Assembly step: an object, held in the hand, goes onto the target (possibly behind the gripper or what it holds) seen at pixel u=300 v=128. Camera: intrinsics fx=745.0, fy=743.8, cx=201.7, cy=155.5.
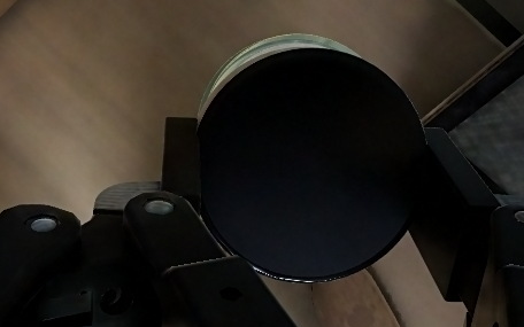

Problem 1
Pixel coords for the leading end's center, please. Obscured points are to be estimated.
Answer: (301, 160)

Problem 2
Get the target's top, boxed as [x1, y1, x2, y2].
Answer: [204, 33, 395, 225]

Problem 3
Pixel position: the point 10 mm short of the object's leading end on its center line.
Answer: (308, 167)

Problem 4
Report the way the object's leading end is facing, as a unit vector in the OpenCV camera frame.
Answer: [-0.03, -0.14, 0.99]

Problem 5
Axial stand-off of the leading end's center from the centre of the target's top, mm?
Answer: Hard to tell when looking along the axis: about 0 to 9 mm. A look from the side would help.

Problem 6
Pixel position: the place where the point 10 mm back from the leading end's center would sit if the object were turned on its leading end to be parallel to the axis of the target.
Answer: (309, 157)

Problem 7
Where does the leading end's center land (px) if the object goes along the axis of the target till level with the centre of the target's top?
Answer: (296, 162)

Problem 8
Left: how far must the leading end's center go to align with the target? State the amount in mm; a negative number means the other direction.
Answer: -0.9

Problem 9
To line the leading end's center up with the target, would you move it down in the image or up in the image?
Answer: Up

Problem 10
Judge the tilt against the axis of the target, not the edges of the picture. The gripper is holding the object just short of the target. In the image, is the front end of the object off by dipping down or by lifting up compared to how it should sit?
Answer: up

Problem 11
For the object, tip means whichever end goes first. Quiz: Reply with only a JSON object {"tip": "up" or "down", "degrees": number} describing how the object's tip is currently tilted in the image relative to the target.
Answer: {"tip": "up", "degrees": 12}

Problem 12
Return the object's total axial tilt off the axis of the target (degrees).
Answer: 12°
